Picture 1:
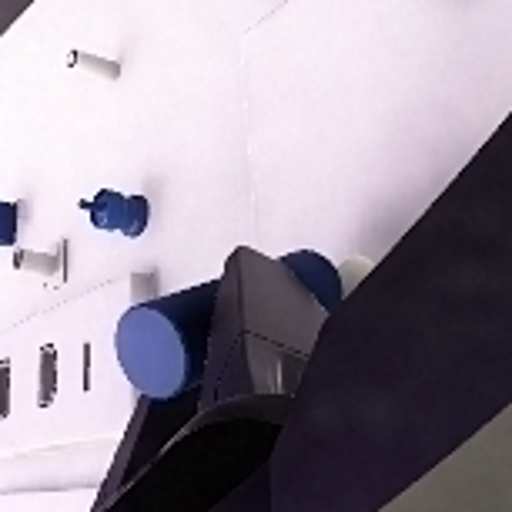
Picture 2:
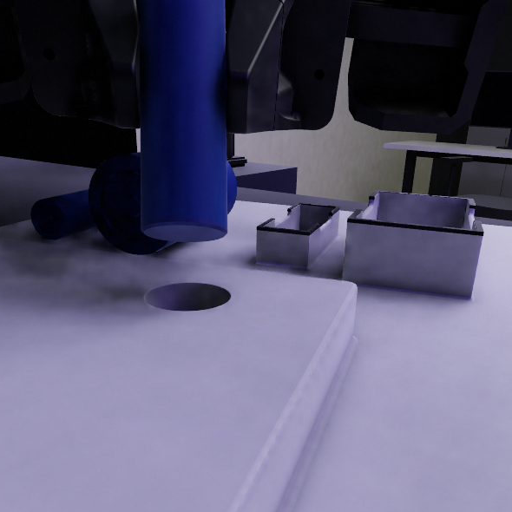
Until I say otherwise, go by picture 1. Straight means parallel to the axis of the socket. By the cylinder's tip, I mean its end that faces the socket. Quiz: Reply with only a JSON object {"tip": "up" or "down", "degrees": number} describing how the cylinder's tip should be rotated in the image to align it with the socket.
{"tip": "down", "degrees": 18}
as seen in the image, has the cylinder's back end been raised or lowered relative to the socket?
it's been lowered.
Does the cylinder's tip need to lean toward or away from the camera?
It needs to lean toward the camera.
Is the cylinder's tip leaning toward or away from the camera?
It's leaning away from the camera.
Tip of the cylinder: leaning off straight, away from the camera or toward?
Away
